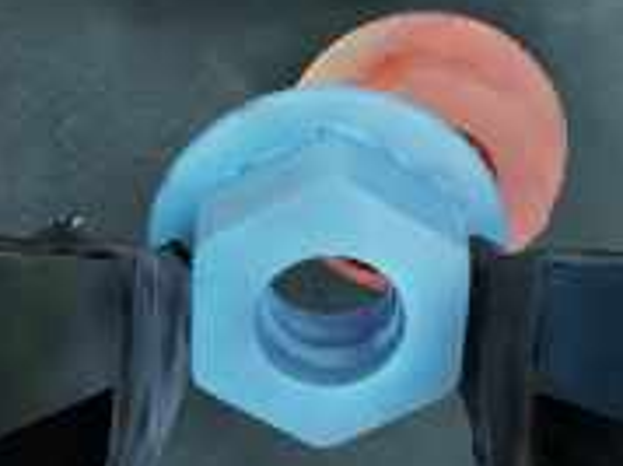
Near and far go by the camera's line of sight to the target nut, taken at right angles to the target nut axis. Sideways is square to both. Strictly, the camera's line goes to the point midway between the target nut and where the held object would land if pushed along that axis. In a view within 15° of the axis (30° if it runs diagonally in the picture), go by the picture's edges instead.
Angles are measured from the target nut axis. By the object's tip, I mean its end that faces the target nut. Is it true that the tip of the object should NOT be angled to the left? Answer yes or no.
no
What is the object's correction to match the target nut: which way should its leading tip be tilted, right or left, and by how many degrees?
Left, 7 degrees
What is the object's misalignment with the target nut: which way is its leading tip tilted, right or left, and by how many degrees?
Right, 7 degrees
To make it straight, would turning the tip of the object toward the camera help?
No
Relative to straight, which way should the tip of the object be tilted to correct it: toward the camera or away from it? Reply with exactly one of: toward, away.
away
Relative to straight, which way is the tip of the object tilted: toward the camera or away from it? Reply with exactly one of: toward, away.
toward
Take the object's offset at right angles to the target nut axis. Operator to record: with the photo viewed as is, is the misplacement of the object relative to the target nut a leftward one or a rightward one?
Leftward
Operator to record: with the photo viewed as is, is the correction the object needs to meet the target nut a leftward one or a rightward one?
Rightward
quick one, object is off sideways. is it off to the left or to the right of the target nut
to the left
